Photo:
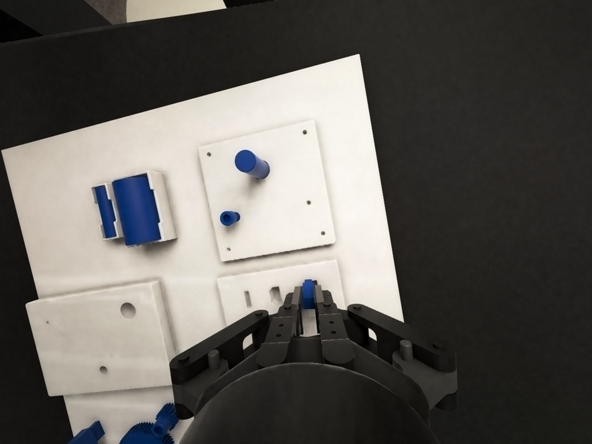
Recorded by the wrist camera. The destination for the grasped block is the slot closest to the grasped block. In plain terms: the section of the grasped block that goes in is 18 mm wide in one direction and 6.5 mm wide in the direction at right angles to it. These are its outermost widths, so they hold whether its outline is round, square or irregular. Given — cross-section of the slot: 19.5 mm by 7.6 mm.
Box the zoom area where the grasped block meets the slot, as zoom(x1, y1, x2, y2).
zoom(270, 240, 370, 340)
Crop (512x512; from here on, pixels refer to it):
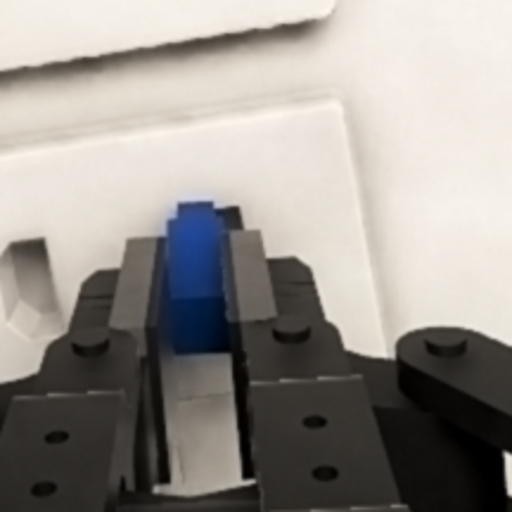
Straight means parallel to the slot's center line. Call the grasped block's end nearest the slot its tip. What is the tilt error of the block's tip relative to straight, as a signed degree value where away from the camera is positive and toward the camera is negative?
-4°
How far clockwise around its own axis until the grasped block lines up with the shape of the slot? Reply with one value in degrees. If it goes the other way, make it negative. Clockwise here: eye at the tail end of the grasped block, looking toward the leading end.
-7
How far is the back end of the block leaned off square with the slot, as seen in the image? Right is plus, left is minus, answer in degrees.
4°
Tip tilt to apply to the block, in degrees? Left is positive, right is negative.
-4°
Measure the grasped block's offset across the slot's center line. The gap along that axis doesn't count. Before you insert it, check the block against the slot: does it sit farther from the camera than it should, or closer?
Closer
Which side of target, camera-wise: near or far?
Near.
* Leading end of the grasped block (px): (198, 249)
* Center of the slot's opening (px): (228, 261)
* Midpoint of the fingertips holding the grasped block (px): (199, 309)
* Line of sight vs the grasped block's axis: 26 degrees
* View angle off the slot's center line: 21 degrees
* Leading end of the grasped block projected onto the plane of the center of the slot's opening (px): (199, 245)
